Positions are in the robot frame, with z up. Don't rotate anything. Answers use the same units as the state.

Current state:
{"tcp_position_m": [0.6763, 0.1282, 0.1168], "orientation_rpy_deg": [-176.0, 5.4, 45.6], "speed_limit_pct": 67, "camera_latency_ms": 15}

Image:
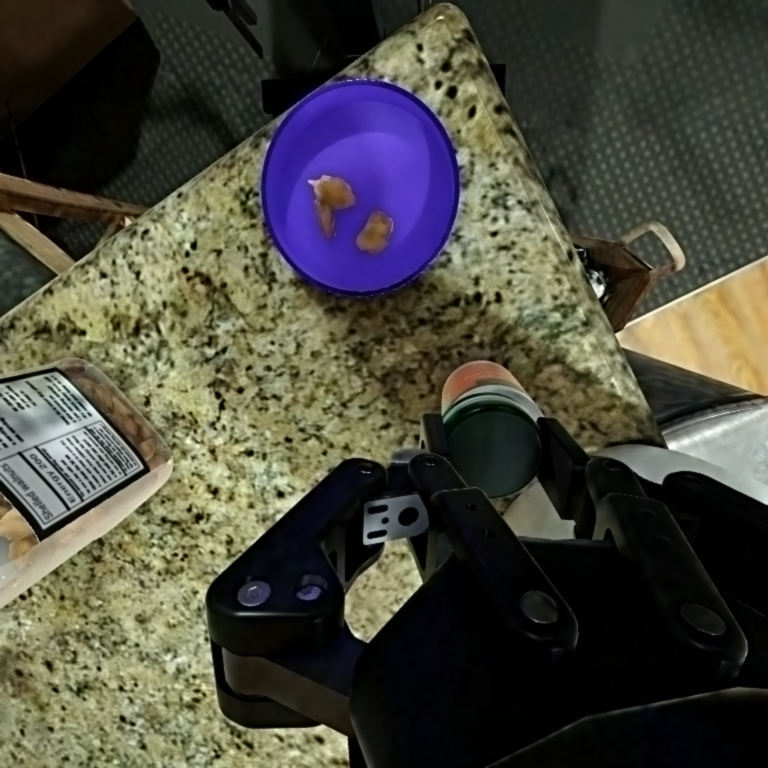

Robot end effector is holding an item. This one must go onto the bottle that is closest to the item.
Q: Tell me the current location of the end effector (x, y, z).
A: [0.6763, 0.1282, 0.1168]
